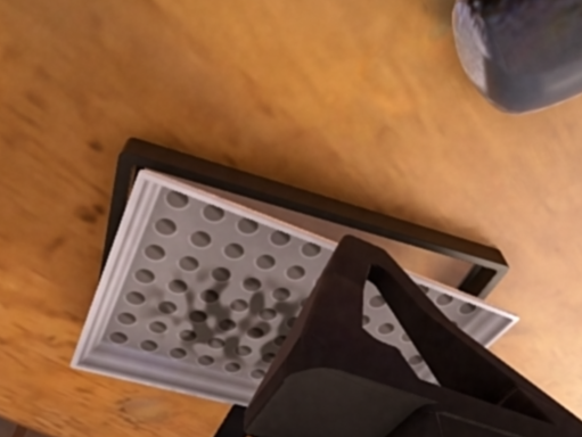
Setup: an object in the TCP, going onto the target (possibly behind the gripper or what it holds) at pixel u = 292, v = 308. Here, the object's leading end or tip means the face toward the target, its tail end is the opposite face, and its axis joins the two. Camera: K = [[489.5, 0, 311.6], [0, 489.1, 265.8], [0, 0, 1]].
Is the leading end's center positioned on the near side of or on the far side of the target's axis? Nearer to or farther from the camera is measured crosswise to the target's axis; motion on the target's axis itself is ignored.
Near side
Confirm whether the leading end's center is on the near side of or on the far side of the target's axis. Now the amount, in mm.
Near side, 6.5 mm
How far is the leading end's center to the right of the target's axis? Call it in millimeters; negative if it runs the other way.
0.7
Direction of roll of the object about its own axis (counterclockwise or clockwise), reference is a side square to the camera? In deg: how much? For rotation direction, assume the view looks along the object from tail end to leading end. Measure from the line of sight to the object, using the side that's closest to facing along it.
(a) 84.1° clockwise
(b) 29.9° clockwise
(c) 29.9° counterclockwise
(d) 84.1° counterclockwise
b
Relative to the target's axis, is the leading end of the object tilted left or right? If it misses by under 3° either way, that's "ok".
ok
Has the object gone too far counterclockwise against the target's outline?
No
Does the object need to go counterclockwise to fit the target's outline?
Yes
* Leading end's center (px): [294, 319]
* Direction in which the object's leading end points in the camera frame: [-0.08, -0.65, 0.76]
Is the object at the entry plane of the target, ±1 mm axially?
No
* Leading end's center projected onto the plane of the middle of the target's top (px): [293, 296]
